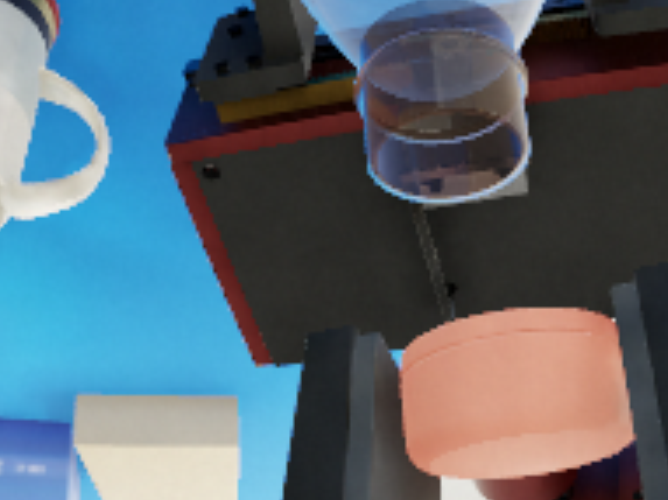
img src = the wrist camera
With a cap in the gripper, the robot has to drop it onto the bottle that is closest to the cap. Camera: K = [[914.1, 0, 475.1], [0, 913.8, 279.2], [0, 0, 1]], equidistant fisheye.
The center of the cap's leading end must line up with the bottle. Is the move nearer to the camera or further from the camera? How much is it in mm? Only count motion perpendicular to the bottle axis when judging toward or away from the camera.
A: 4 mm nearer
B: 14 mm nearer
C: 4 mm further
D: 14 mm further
C

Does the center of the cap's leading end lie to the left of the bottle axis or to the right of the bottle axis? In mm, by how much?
right, 5 mm

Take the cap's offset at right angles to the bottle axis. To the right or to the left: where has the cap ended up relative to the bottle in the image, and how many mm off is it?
To the right, 5 mm

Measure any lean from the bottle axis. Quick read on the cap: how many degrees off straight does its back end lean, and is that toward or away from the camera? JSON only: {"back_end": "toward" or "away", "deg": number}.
{"back_end": "away", "deg": 4}

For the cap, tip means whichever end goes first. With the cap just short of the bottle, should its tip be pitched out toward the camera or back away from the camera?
Back away from the camera
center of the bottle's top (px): (449, 158)
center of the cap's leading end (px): (511, 347)
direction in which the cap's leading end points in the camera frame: [-0.11, -0.91, 0.40]
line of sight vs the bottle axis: 55°
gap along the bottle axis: 34 mm
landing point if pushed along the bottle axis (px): (480, 137)
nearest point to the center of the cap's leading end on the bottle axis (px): (474, 365)
